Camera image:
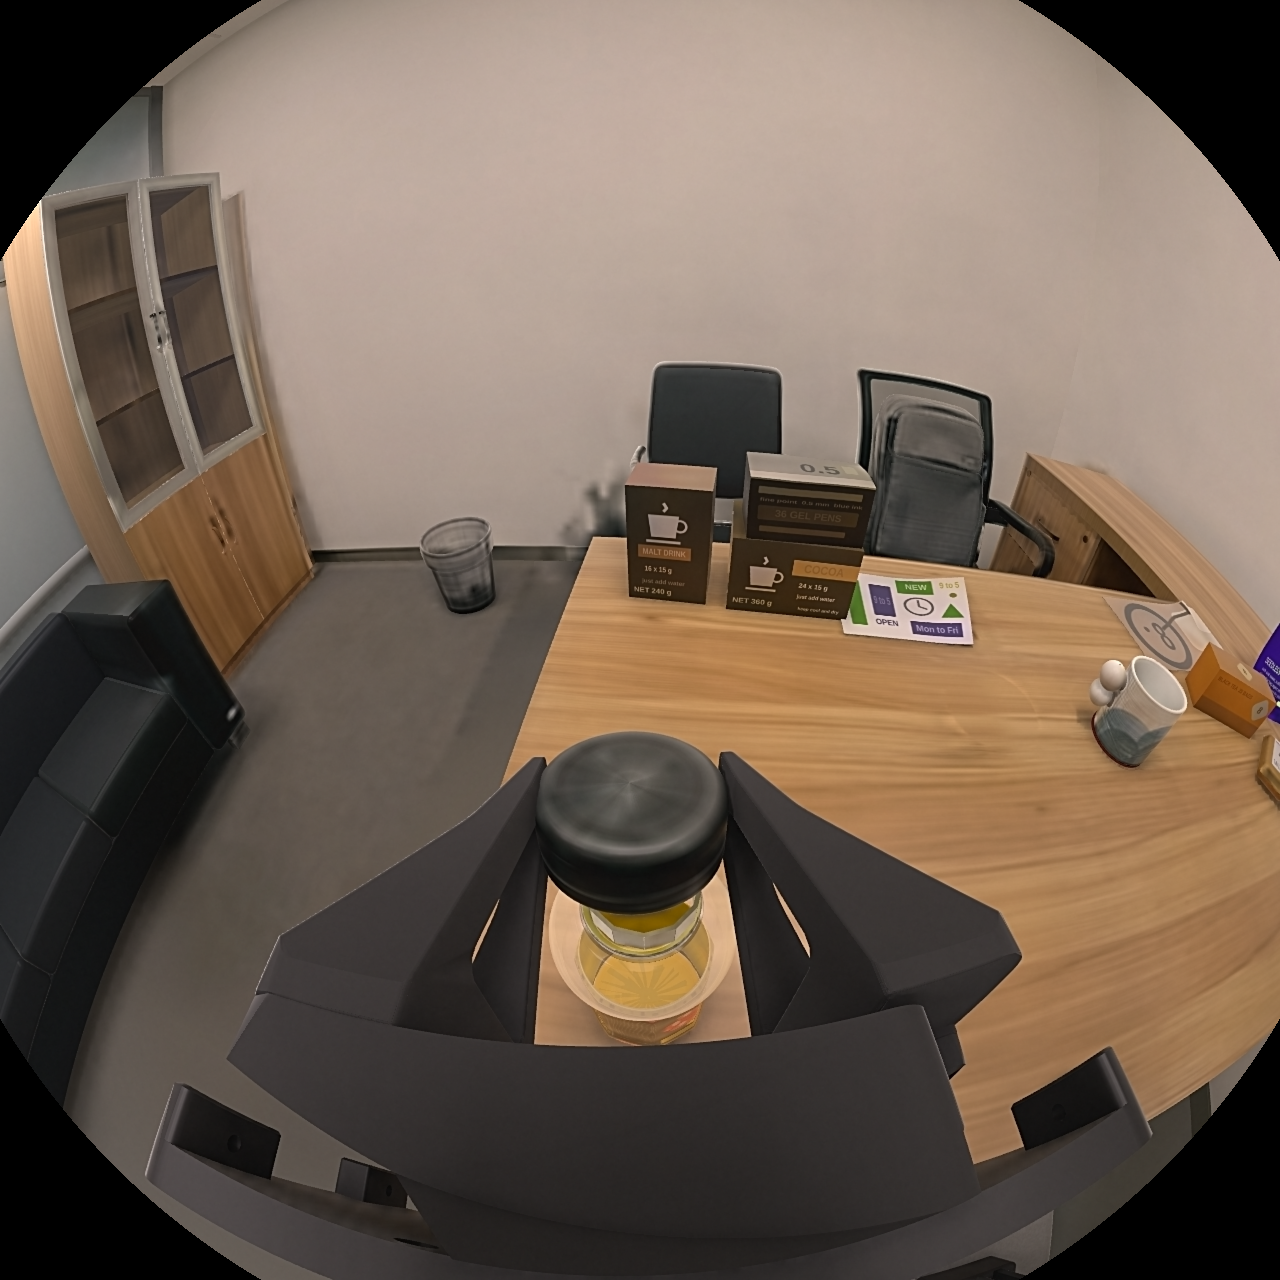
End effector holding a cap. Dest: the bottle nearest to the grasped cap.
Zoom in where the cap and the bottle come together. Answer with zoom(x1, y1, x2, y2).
zoom(500, 720, 810, 1030)
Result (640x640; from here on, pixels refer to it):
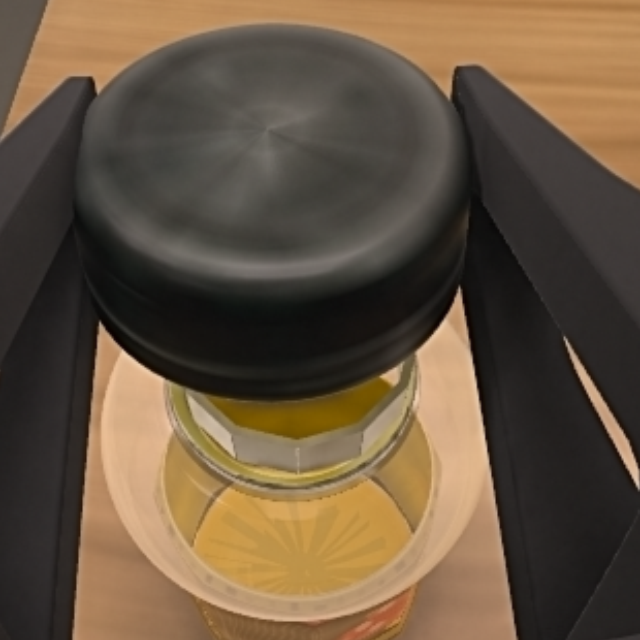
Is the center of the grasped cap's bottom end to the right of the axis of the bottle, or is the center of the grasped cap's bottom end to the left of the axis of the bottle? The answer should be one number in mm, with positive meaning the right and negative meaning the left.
-2
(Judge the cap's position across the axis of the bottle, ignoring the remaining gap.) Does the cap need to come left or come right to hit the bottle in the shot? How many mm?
Right, 2 mm
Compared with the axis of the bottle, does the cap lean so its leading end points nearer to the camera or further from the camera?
Nearer
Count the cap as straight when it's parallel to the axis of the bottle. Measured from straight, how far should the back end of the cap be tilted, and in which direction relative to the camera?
14°, toward the camera
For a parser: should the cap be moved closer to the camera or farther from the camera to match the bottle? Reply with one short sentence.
It should be moved farther from the camera.
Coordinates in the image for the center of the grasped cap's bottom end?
[272, 248]
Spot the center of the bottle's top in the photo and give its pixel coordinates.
[295, 332]
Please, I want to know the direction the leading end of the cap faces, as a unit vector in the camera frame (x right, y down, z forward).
[0.02, 0.89, 0.45]
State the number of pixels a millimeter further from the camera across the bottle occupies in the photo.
6.3
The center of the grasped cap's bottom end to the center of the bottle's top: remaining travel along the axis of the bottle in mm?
39 mm
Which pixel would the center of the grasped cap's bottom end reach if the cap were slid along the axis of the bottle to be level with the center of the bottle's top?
[281, 367]
